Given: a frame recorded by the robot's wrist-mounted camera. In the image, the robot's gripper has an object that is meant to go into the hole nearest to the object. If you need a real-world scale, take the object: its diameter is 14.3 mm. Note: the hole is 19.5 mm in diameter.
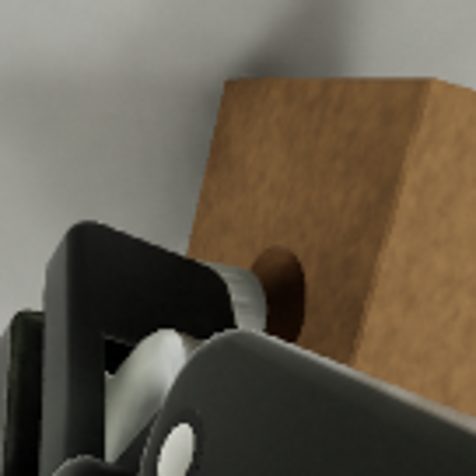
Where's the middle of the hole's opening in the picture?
[269, 308]

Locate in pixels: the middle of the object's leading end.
[233, 315]

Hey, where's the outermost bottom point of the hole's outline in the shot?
[259, 371]

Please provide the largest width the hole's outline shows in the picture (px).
128

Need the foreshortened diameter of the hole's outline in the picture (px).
67

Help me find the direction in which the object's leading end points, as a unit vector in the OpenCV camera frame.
[0.82, 0.09, 0.57]

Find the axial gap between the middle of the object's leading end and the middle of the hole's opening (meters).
0.008

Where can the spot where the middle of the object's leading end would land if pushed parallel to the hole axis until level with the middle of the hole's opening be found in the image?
[279, 322]

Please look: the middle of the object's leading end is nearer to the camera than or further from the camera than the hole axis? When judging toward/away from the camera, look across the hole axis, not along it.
Nearer

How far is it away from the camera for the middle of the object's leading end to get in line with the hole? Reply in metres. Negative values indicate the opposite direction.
0.003

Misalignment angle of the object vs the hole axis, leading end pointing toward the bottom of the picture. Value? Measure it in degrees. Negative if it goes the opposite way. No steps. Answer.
0

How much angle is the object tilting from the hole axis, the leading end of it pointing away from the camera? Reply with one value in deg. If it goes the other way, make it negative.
13

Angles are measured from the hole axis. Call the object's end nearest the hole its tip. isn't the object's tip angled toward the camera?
no
